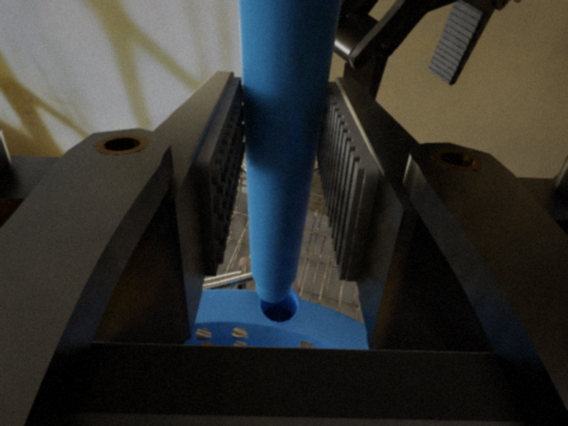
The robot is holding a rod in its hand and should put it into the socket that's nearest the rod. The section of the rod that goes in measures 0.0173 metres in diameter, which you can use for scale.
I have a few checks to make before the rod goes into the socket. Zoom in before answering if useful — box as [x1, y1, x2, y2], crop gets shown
[210, 200, 370, 360]
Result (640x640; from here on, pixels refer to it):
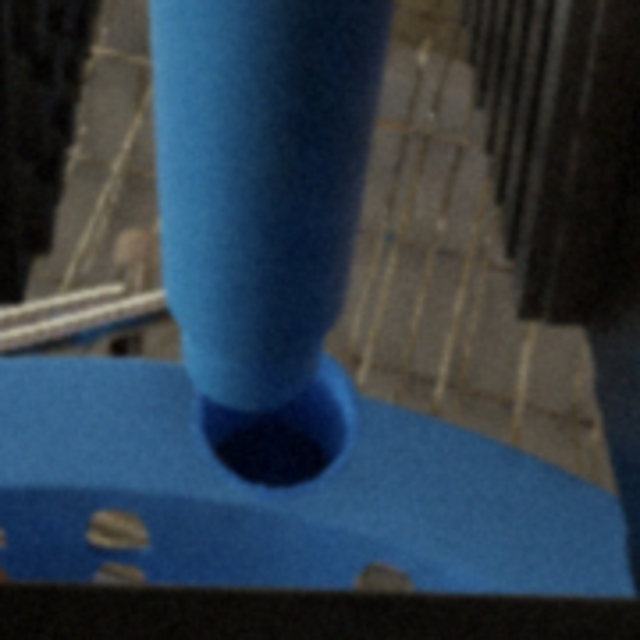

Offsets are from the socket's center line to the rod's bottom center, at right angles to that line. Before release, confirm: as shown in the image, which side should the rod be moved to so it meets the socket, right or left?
Right

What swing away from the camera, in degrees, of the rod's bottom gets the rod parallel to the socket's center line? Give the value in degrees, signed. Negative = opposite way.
1

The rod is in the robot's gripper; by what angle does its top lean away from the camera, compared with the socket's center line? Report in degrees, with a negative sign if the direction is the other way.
1

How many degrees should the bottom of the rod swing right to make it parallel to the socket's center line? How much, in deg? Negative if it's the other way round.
-1

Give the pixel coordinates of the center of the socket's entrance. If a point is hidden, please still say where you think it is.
(277, 414)

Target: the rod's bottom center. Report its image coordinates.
(252, 349)

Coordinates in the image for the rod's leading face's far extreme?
(258, 287)

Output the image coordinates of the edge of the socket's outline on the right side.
(351, 422)

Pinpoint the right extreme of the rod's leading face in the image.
(321, 355)

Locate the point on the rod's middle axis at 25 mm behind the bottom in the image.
(257, 249)

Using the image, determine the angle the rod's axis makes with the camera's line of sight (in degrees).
26°

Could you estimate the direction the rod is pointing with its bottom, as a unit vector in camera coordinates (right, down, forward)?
[-0.05, 0.60, 0.80]

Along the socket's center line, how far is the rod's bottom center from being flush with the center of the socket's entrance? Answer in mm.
16 mm

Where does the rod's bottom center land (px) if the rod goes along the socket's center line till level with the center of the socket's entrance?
(248, 401)
